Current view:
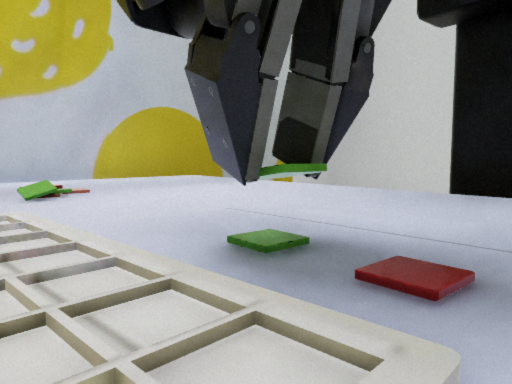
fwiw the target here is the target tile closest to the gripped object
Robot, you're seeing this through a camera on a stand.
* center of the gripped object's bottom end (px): [281, 175]
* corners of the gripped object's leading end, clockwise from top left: [235, 180], [283, 172], [328, 171], [280, 178]
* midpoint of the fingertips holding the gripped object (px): [266, 163]
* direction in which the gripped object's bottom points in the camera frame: [0.10, 1.00, -0.02]
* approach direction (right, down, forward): [0.00, 1.00, 0.10]
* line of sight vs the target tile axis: 78°
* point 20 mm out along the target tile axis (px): [268, 190]
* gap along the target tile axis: 26.9 mm
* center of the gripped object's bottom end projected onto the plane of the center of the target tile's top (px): [281, 243]

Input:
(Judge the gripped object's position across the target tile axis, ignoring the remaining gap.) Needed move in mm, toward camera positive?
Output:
-12.7 mm

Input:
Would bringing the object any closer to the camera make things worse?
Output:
Yes

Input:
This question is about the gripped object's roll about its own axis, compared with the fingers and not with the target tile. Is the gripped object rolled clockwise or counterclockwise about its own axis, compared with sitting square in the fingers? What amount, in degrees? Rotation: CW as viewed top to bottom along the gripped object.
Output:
10° counterclockwise

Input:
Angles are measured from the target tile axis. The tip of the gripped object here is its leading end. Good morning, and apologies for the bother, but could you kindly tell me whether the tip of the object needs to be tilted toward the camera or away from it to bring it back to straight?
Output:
Away

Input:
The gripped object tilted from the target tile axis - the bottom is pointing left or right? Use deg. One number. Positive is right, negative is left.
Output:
+6

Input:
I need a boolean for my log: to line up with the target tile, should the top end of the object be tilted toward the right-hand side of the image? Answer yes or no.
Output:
yes
